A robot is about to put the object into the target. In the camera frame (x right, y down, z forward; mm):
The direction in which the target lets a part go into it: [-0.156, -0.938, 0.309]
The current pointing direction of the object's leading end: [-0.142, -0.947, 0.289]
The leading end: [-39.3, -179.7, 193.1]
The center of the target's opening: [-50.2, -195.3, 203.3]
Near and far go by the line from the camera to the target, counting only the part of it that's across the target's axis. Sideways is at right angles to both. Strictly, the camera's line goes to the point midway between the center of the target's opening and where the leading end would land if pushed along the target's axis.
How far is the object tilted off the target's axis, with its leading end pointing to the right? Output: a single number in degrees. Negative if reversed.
1
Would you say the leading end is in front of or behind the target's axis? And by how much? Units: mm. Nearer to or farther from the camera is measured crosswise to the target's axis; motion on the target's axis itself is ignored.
In front, 5.2 mm
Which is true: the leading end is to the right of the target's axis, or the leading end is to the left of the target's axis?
Right
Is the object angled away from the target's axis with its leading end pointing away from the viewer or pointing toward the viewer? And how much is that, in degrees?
Toward, 1 degree
